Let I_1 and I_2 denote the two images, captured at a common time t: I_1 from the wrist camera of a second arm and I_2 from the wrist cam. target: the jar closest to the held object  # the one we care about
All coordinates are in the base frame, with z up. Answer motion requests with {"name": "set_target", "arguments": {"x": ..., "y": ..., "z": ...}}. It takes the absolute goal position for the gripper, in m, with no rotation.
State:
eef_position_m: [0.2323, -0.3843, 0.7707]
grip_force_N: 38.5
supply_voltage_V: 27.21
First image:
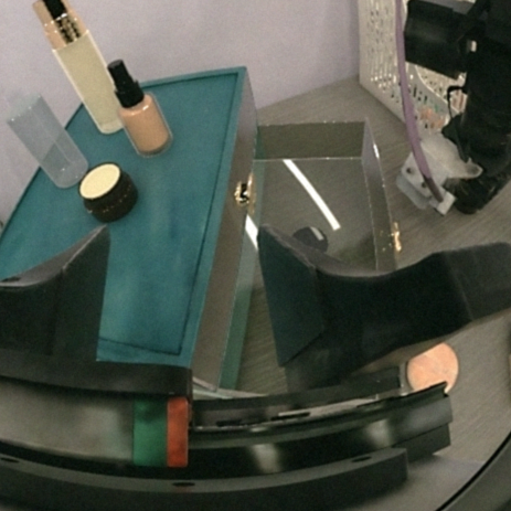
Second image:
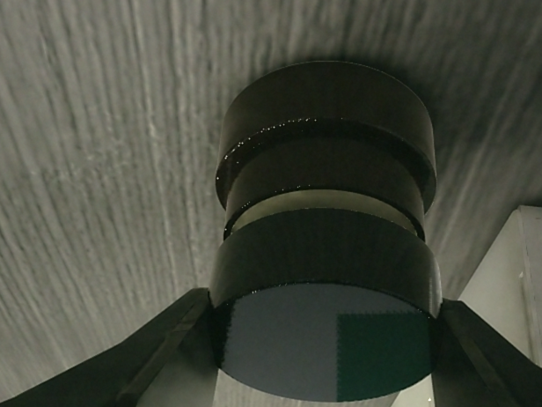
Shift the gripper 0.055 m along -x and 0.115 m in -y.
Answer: {"name": "set_target", "arguments": {"x": 0.1773, "y": -0.4993, "z": 0.7707}}
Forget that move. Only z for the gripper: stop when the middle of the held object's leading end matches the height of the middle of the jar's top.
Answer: {"name": "set_target", "arguments": {"x": 0.2323, "y": -0.3843, "z": 0.7654}}
